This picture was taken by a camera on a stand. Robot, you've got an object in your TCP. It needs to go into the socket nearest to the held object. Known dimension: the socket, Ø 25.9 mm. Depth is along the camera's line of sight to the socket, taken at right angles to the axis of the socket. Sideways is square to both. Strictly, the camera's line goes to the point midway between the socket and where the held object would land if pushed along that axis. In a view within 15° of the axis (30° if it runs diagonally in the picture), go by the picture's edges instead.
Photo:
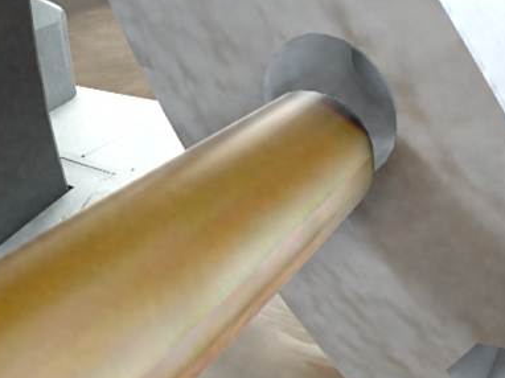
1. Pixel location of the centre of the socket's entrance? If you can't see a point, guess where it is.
(325, 109)

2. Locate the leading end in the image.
(326, 143)

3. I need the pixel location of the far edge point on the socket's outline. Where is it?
(281, 142)

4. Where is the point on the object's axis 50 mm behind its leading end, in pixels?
(72, 336)

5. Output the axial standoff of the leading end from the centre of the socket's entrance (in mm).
2 mm

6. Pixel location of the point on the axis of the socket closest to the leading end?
(317, 114)

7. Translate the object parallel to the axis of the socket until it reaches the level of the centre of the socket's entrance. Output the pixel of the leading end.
(334, 138)

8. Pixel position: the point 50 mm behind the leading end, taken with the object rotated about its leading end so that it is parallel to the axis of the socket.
(70, 333)

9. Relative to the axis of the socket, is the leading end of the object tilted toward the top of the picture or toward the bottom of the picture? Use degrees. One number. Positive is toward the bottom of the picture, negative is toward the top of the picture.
0
